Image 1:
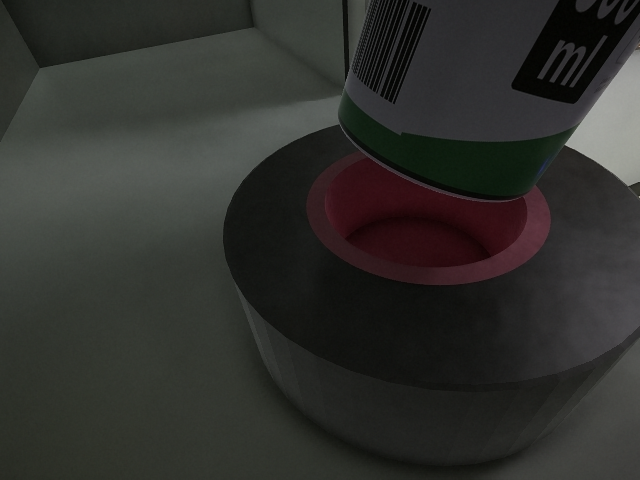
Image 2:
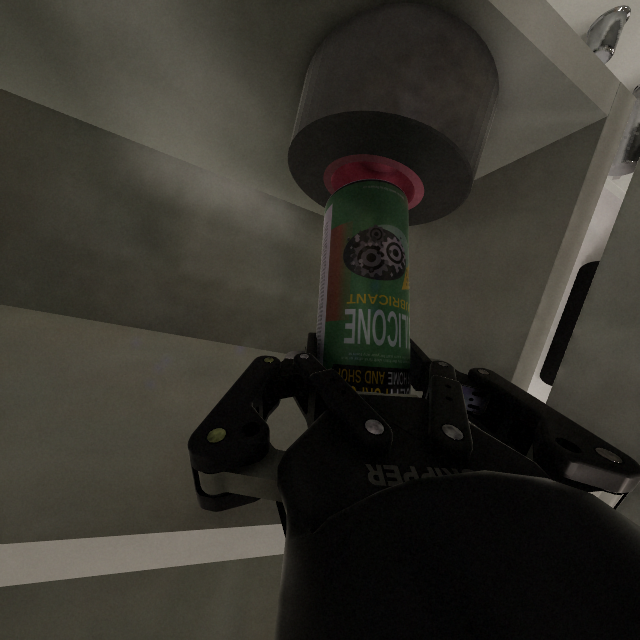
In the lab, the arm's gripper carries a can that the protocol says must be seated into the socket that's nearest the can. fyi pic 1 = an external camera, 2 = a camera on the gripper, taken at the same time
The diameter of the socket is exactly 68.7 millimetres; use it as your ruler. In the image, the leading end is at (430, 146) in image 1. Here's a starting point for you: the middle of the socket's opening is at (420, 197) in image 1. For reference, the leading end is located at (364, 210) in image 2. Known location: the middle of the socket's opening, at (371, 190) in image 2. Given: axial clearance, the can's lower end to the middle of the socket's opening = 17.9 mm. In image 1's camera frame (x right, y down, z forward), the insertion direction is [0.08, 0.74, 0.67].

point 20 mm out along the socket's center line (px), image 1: (426, 146)
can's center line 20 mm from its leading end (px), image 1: (460, 86)
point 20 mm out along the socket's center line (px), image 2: (364, 214)
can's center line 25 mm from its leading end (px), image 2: (364, 237)
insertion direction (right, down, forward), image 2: [0.26, -0.96, -0.09]
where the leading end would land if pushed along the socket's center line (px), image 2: (370, 187)
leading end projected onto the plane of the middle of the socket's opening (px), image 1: (424, 191)
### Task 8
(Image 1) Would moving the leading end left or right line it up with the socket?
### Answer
left
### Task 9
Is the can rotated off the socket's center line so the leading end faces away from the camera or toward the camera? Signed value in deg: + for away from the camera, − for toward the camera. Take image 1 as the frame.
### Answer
-7
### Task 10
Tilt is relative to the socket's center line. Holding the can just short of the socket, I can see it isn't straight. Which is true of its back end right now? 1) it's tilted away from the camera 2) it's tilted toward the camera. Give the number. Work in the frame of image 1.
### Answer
1
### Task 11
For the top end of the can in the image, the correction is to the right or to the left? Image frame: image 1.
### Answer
left
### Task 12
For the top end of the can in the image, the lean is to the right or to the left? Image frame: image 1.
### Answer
right
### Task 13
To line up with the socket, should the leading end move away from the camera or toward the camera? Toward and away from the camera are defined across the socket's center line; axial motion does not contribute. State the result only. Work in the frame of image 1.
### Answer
toward
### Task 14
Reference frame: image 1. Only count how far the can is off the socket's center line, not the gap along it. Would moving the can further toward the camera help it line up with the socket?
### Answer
Yes
